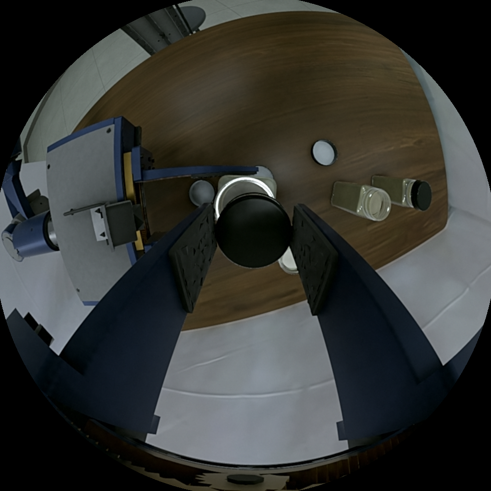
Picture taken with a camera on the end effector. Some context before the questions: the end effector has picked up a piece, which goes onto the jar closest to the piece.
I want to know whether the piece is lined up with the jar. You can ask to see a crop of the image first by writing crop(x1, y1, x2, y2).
crop(150, 140, 320, 310)
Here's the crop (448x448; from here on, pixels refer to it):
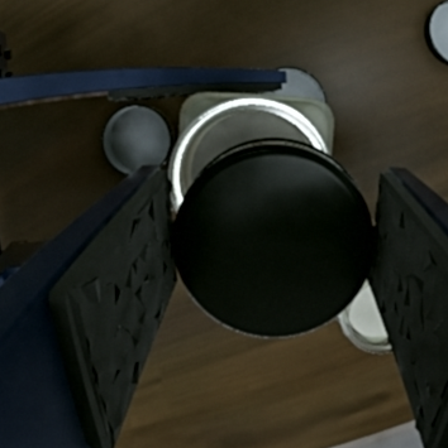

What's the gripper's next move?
Shift the piece 6 mm left and 10 mm up in the image. Then slide it straight on.
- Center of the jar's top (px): (249,182)
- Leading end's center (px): (274,232)
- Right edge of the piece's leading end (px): (367,234)
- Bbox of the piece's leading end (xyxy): [181, 137, 367, 317]
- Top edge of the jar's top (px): (249,100)
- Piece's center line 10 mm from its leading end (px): (273,244)
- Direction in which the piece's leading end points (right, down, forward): [0.06, -0.35, 0.94]

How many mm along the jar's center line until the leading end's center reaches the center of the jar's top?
Can't tell exactly from nearly end-on: probably 1 to 12 mm. A side view would help.
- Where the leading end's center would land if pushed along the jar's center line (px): (274,228)
